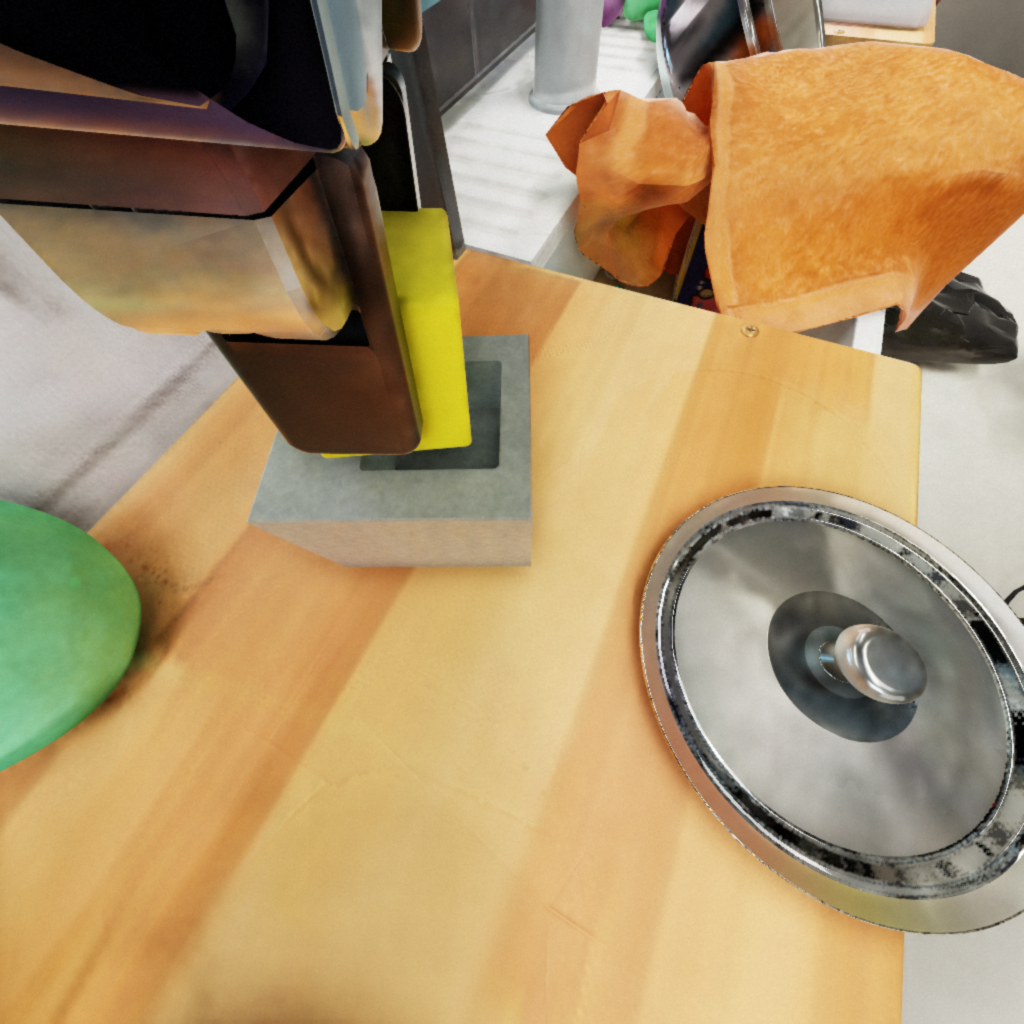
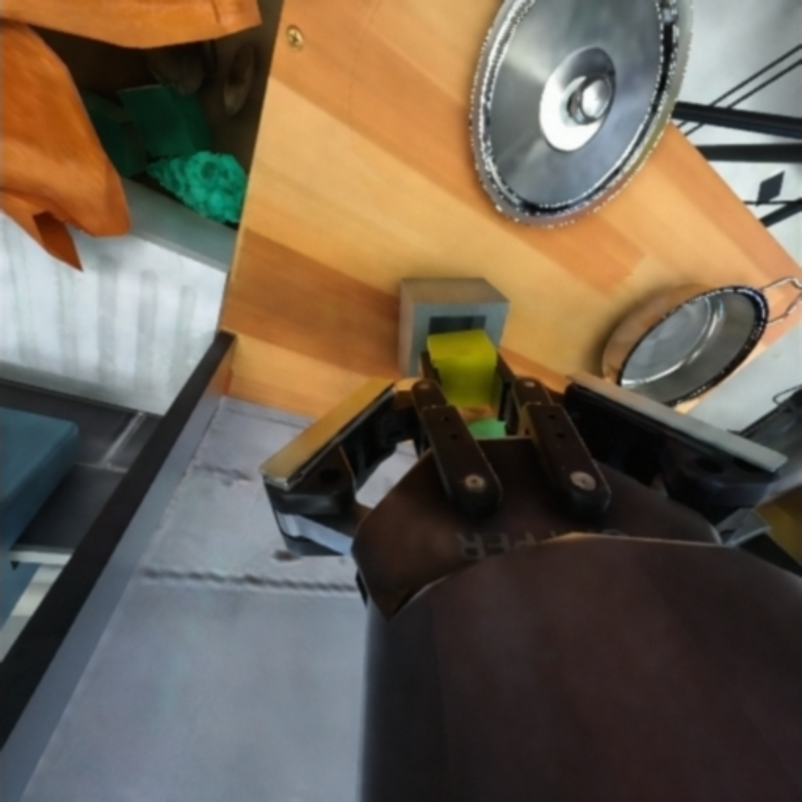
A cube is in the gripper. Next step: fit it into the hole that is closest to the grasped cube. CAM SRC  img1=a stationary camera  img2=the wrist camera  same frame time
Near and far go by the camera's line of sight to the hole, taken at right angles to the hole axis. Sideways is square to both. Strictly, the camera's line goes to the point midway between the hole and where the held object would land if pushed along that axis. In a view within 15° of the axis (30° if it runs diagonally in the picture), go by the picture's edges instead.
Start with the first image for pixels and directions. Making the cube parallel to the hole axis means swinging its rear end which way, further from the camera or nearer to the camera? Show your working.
Leading end at (400, 403)
10 mm back along its center line: (387, 363)
If it were straight, that would be at (382, 368)
The difference has a component of 3.2 px further from the camera
At about 3.75 px/mm, that's 3.2 / 3.75 = 0.9 mm
Its rear end leans asin(0.9 / 10) = 5° that way, so its leading end points nearer to the camera
Answer: Nearer
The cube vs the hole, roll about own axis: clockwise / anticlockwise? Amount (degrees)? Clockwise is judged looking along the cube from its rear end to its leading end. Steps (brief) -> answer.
Across its leading end, its midline runs from (331, 408) to (466, 399)
Matched to the hole, that would run from (333, 401) to (466, 406)
So it's rolled about 9° anticlockwise
Answer: 9 degrees anticlockwise
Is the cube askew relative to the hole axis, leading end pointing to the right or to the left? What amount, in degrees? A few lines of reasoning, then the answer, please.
Leading end at (400, 403)
10 mm back along its center line: (387, 363)
If it were straight, that would be at (382, 368)
The difference has a component of 7.0 px to the right
At about 5.21 px/mm, that's 7.0 / 5.21 = 1.3 mm
Its rear end leans asin(1.3 / 10) = 7° that way, so its leading end points to the left
Answer: 7 degrees left
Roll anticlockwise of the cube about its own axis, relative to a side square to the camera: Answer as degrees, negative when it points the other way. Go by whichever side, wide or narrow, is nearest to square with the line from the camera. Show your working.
Across its leading end, its midline runs from (331, 408) to (466, 399)
Square to the camera, that would run from (331, 419) to (463, 389)
So it's rolled about 13° clockwise
Answer: -13
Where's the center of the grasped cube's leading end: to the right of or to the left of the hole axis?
Left
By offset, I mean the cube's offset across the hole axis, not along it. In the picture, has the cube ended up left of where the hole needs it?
Yes
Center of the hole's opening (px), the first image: (434, 411)
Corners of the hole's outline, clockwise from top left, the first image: (380, 364), (501, 360), (499, 468), (358, 470)
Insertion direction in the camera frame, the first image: [0.05, 0.38, 0.92]
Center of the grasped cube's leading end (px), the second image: (455, 356)
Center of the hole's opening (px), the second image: (454, 342)
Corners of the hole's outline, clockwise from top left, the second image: (430, 316), (487, 315), (476, 365), (424, 367)
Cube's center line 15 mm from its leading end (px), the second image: (460, 369)
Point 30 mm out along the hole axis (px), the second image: (471, 372)
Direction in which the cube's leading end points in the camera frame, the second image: [-0.01, -0.55, 0.84]
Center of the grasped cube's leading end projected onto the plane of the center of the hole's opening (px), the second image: (453, 353)
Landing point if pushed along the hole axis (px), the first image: (406, 414)
